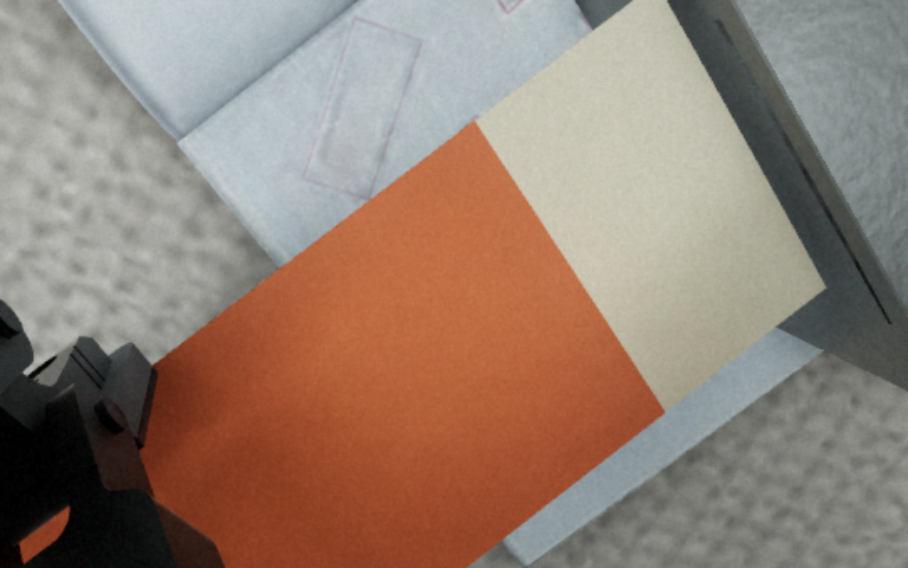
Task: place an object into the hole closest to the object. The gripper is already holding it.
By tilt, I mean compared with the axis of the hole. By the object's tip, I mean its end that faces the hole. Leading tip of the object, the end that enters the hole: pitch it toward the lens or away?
Toward the lens
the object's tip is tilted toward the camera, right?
no
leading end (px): (746, 143)
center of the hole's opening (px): (810, 180)
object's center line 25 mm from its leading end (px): (638, 226)
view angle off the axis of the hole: 68.7°
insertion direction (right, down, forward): [0.80, -0.60, -0.05]
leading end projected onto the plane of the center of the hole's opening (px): (767, 128)
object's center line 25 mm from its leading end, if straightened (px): (635, 226)
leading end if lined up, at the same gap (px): (788, 196)
